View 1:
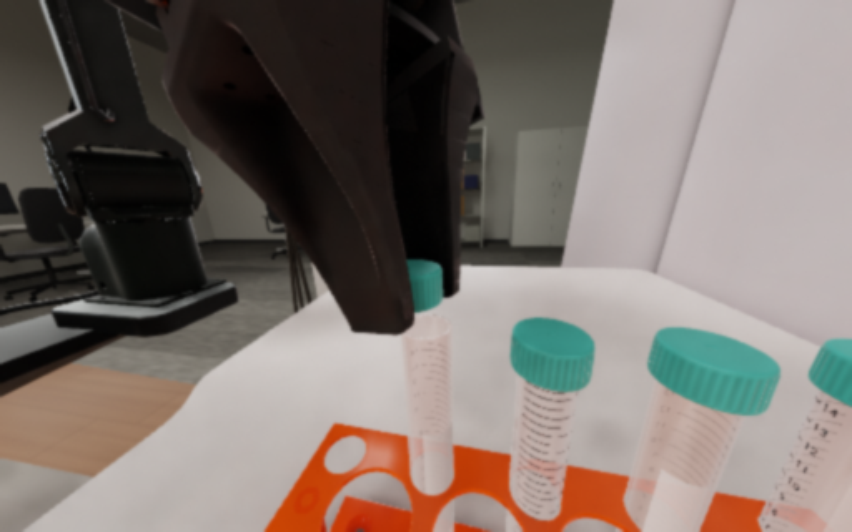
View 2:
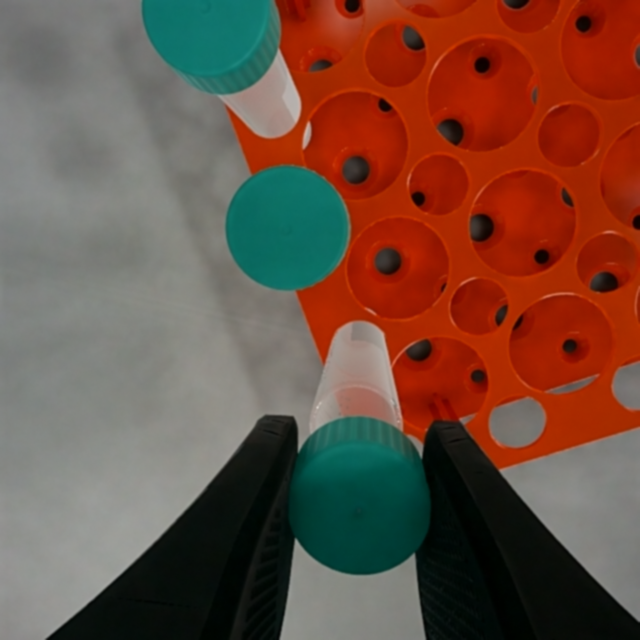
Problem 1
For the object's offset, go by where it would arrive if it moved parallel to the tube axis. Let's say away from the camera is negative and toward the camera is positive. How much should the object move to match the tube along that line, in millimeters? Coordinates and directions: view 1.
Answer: +2.8 mm
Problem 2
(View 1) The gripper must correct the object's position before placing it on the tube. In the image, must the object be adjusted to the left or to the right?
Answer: To the right
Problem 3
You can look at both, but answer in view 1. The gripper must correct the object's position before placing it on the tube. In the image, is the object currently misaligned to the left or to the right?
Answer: To the left
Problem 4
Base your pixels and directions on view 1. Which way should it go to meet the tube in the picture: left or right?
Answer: Right
